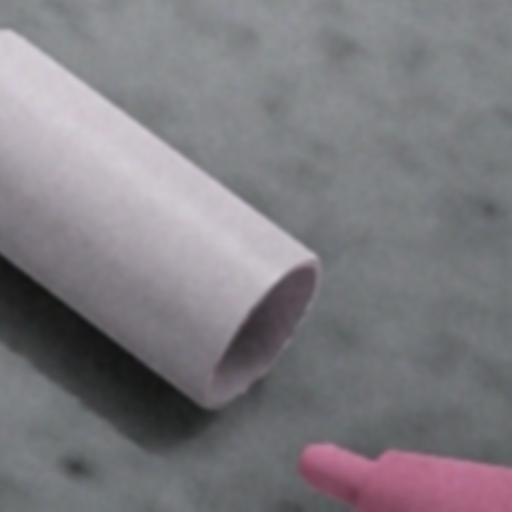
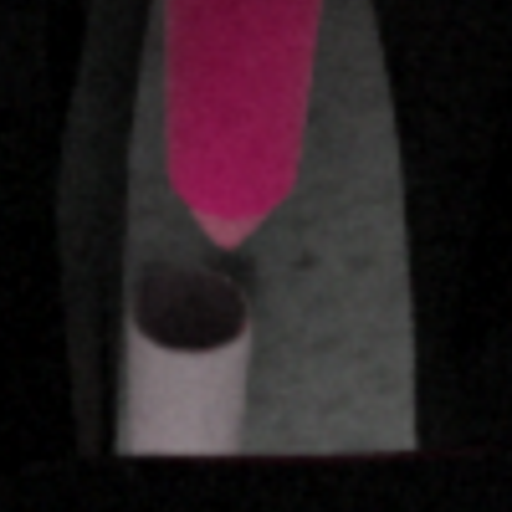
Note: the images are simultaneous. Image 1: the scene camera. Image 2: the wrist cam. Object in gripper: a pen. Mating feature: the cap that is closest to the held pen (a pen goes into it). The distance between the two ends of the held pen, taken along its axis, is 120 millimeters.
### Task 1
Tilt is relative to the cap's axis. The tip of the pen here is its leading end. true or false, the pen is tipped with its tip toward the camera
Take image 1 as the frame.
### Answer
false
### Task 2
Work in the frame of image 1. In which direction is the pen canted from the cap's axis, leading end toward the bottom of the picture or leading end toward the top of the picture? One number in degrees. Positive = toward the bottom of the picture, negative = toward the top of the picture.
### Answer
13
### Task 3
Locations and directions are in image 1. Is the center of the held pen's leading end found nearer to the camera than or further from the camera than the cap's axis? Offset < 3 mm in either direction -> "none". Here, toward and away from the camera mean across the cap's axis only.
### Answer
none
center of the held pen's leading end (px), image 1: (305, 459)
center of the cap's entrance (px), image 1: (263, 334)
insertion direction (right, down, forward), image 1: [-0.76, -0.55, 0.35]
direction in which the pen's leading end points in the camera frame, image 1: [-0.83, -0.32, 0.44]
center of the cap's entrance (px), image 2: (190, 309)
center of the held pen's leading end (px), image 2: (227, 240)
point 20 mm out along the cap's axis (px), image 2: (194, 218)
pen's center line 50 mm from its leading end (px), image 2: (240, 48)
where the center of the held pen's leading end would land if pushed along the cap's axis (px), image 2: (224, 284)
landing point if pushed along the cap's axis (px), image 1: (215, 391)
